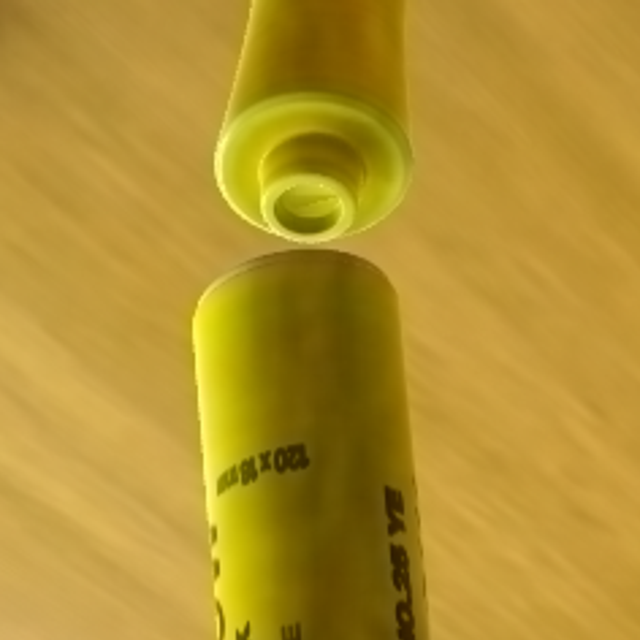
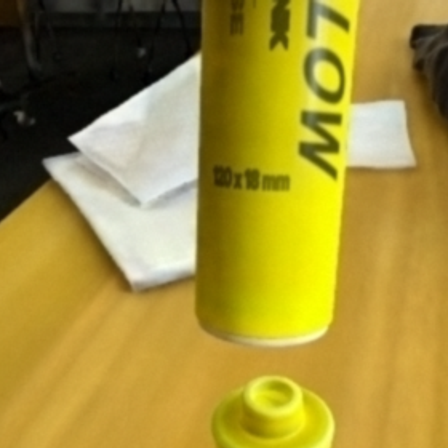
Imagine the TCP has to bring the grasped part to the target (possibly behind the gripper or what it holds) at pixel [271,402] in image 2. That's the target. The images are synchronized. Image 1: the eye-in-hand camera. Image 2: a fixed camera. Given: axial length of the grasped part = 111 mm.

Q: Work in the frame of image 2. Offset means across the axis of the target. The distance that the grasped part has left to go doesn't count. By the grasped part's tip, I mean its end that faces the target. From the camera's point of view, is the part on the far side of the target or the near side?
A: The near side
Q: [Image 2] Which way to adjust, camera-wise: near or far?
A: Far.
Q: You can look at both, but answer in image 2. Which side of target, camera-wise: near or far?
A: Near.
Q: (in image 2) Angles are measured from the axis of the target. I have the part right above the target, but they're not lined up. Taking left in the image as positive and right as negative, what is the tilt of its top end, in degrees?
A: -4°
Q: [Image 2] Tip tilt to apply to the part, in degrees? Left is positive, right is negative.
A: -4°
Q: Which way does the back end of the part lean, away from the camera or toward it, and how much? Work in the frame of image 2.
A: Away from the camera, 14 degrees.
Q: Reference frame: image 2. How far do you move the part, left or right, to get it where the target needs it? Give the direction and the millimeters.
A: 1 mm right
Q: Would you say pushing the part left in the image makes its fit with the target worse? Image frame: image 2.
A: Yes
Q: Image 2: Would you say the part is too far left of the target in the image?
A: Yes
